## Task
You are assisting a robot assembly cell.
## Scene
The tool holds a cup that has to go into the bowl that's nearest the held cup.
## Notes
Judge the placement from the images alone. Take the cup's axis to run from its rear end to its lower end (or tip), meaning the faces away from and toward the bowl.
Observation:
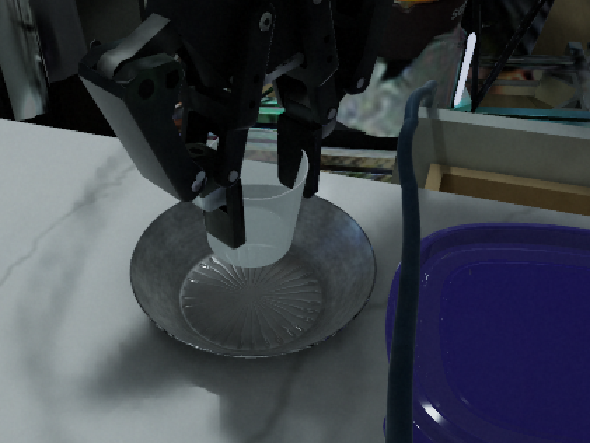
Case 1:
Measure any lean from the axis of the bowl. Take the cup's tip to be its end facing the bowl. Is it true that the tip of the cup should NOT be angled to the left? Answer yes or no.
yes

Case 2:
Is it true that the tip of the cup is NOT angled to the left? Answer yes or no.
no

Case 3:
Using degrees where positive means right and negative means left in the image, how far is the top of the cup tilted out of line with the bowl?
3°

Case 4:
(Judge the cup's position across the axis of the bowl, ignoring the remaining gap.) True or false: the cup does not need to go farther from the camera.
False

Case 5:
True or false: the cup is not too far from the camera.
True

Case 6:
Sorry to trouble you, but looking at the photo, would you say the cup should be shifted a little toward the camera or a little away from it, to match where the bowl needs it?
away

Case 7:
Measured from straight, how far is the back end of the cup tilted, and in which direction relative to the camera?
6°, toward the camera
